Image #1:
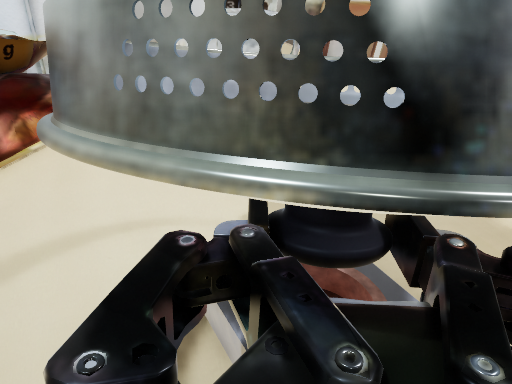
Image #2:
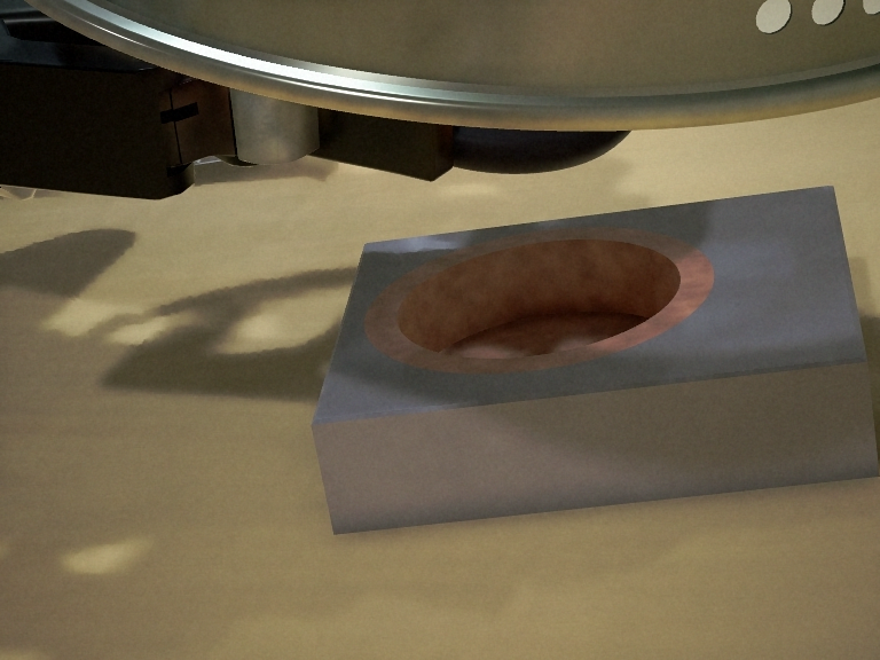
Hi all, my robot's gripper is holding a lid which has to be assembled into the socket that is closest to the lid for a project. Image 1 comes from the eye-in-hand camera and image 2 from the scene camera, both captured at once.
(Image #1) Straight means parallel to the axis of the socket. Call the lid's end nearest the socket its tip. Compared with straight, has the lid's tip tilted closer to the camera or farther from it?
Closer to the camera.
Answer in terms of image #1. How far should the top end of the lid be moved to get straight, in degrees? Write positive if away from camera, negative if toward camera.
-14°
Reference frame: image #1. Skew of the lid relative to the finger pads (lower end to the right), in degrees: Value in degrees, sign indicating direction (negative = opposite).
0
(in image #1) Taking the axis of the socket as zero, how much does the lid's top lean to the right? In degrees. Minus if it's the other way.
-3
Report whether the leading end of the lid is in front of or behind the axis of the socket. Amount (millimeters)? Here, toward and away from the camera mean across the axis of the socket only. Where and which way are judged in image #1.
in front, 2.5 mm
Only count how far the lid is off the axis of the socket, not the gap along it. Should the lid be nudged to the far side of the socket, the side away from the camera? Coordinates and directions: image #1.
Yes
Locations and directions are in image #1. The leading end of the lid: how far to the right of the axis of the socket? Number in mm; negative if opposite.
-0.3
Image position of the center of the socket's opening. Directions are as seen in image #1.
[315, 302]
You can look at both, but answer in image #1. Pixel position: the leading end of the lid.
[324, 245]
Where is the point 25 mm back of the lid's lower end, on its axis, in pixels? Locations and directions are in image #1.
[329, 189]
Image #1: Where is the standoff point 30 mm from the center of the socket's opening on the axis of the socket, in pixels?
[323, 254]
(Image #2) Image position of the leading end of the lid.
[502, 123]
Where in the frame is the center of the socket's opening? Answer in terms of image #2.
[537, 295]
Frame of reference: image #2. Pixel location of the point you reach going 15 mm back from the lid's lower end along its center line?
[506, 54]
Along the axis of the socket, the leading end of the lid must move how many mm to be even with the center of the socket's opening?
36.6 mm
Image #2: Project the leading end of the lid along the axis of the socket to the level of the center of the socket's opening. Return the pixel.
[530, 293]
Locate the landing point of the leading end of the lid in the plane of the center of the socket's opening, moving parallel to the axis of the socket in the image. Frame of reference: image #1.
[314, 306]
